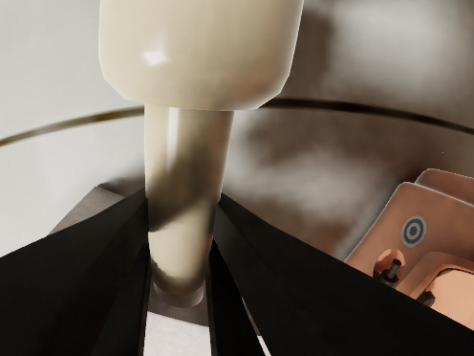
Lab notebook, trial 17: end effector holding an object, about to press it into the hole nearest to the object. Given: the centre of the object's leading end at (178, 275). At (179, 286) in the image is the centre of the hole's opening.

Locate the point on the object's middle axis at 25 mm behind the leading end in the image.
(182, 211)
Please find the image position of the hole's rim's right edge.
(203, 296)
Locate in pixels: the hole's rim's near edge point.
(170, 305)
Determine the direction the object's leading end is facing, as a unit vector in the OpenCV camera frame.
[-0.11, 0.87, 0.49]
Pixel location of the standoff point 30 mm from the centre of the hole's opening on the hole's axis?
(207, 225)
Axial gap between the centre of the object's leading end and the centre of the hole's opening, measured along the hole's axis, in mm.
11.6 mm
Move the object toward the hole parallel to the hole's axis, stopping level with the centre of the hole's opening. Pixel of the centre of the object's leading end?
(169, 295)
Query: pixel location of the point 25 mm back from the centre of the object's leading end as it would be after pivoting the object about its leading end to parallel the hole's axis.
(205, 214)
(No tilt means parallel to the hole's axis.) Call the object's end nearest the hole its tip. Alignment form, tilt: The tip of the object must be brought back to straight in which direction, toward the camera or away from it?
The tip must be brought back 4° toward the camera.
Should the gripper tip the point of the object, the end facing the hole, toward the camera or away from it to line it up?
Toward the camera
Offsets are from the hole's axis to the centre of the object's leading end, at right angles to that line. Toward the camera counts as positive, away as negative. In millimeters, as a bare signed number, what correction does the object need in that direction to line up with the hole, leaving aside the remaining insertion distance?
-5.9
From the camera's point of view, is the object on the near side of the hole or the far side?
The near side.
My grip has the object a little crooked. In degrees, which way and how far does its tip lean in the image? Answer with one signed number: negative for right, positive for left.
-14°
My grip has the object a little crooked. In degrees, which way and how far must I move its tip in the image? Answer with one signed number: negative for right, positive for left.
14°
